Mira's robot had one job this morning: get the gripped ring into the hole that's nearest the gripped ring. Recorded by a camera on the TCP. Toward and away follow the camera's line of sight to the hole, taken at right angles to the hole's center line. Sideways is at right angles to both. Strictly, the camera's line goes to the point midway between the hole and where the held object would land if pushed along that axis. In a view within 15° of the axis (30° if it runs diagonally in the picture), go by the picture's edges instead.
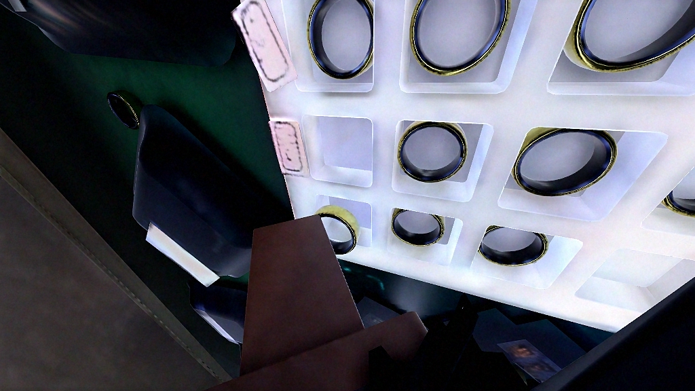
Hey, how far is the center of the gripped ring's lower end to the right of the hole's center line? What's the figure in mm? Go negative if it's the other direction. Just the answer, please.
-2.0
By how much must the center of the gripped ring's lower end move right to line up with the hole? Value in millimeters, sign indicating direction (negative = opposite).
2.0
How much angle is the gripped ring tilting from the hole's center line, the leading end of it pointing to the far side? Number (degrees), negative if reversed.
6
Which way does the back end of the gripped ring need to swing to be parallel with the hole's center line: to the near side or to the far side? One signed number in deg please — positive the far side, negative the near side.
6
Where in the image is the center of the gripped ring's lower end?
[336, 225]
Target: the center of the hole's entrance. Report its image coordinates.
[343, 221]
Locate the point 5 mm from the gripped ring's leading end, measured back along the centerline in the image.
[332, 232]
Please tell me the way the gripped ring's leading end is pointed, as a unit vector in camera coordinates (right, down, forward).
[0.30, -0.49, 0.82]
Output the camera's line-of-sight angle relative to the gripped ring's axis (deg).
43°
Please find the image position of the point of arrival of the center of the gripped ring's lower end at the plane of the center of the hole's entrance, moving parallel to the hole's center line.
[339, 219]
